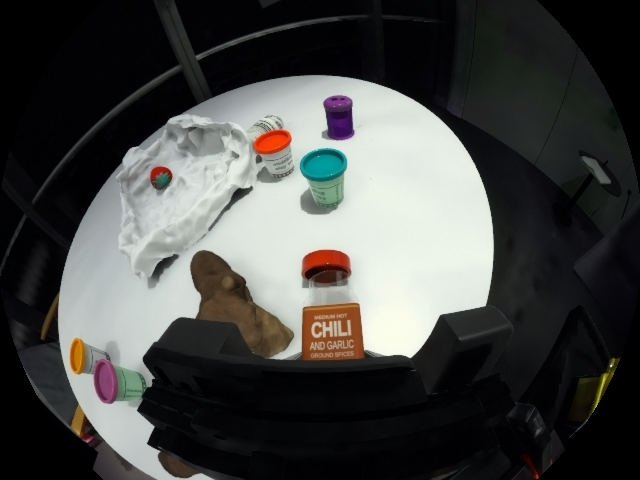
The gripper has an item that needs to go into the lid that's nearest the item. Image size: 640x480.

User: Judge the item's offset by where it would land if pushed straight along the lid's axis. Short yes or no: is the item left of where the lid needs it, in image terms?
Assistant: No
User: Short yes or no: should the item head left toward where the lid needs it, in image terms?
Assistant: Yes
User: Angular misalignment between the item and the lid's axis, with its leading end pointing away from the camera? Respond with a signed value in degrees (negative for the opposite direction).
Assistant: 9
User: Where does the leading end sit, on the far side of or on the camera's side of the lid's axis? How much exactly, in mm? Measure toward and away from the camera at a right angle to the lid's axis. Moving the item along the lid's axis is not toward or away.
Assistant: Hard to tell from this view: probably between 2 mm to the camera's side and 8 mm to the far side. I'd look again from closer, or from another side.
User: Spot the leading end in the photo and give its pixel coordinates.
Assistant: x=331, y=282
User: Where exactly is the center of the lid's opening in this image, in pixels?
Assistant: x=326, y=274
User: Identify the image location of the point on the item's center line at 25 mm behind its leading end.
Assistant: x=332, y=308
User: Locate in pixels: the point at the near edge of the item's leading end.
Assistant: x=330, y=270
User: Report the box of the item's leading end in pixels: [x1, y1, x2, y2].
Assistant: [309, 270, 353, 292]
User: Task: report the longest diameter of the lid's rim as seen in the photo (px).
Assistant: 44
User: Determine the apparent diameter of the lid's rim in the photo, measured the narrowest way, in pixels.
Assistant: 17
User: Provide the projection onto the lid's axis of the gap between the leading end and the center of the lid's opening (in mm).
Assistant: 7
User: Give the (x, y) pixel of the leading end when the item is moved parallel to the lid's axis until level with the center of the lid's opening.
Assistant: x=330, y=274
